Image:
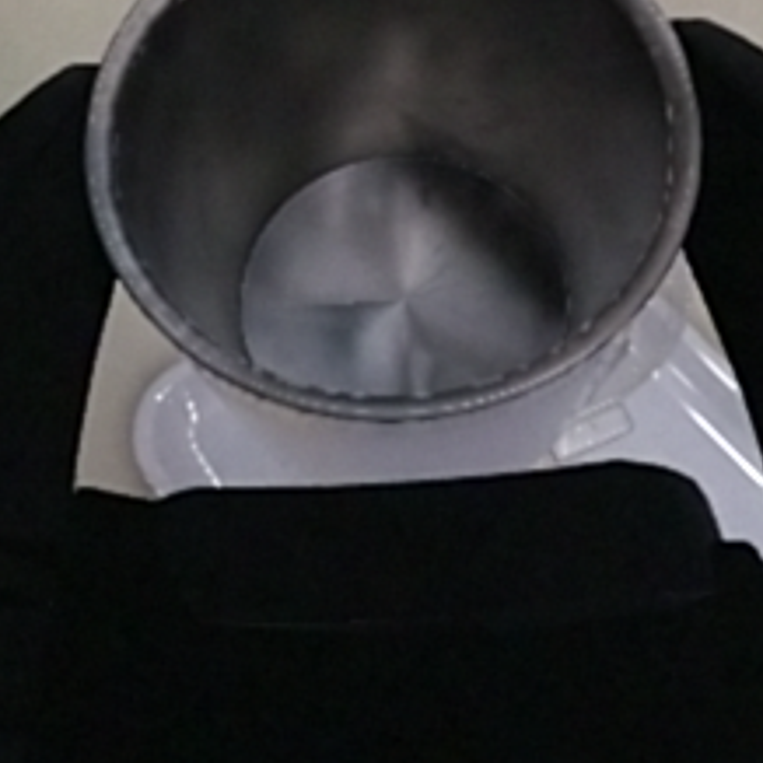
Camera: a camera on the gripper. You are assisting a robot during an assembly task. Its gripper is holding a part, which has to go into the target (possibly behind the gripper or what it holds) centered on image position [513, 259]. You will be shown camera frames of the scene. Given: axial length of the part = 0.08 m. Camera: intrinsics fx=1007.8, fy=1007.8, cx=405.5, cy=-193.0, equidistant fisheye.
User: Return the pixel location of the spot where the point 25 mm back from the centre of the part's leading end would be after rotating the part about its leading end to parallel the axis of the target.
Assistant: (411, 269)
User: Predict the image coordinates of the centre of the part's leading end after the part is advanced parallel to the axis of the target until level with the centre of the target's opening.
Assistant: (400, 374)
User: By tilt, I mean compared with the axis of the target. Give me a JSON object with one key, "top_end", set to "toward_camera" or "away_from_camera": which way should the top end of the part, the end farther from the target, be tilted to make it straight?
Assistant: {"top_end": "away_from_camera"}
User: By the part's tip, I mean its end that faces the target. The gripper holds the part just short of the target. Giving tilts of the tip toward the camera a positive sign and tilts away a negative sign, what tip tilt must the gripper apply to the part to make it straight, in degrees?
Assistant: +3°
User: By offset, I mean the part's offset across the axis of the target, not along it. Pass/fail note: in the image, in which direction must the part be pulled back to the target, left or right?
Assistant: Right
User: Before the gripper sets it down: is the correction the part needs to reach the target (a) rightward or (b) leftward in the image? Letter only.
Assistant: a
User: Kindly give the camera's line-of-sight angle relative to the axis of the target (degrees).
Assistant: 24
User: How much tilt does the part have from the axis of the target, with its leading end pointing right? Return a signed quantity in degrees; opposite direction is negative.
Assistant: 2
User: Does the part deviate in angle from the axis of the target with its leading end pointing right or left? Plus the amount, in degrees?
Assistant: 2° right
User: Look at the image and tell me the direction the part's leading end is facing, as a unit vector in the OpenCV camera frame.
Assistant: [0.02, 0.72, 0.69]
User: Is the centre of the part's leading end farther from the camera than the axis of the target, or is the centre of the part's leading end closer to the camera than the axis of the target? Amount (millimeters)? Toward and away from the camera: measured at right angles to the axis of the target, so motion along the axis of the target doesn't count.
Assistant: 31.8 mm closer
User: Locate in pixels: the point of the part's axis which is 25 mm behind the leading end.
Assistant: (402, 276)
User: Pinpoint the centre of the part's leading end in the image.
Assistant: (406, 321)
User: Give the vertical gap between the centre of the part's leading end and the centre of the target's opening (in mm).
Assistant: 33.7
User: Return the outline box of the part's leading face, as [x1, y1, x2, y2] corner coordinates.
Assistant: [213, 153, 600, 509]
